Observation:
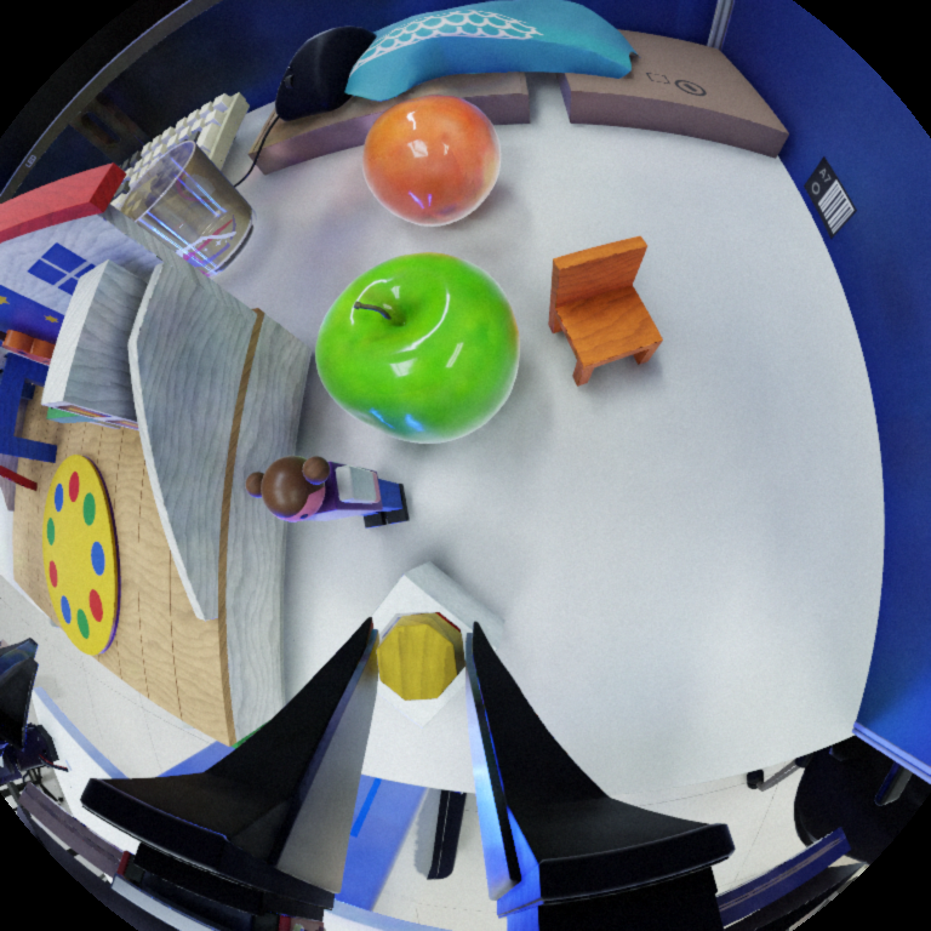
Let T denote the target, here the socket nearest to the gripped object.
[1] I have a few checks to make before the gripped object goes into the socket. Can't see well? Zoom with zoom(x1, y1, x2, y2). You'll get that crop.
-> zoom(310, 520, 570, 780)
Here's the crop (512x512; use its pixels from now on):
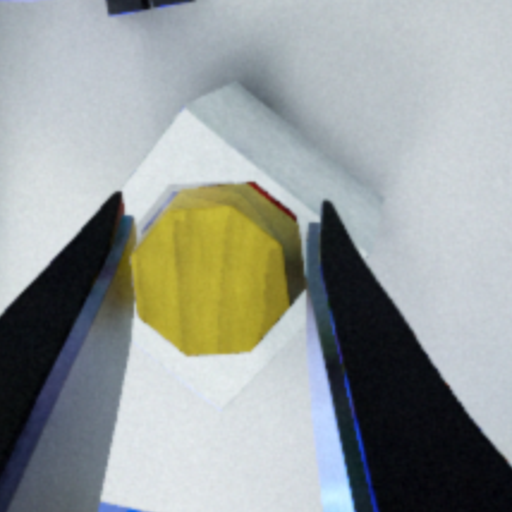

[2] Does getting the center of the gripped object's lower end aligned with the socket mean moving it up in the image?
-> no

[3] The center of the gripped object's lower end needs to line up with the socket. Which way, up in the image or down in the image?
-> down

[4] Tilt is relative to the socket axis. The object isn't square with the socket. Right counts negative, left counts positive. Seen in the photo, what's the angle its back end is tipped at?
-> -9°

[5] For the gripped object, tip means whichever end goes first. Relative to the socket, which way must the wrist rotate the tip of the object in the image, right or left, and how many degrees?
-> Right, 9 degrees

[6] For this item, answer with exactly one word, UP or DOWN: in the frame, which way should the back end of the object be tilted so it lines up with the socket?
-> DOWN

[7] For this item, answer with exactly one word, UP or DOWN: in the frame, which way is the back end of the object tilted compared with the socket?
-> UP

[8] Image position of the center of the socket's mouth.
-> [210, 255]

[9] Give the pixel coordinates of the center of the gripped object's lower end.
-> [234, 246]

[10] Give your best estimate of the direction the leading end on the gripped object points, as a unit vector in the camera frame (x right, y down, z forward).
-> [-0.01, 0.33, 0.94]

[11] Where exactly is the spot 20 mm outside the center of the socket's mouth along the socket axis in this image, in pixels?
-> [178, 292]

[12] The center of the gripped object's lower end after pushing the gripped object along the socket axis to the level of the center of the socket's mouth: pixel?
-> [261, 212]

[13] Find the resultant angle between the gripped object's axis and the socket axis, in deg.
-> 15°
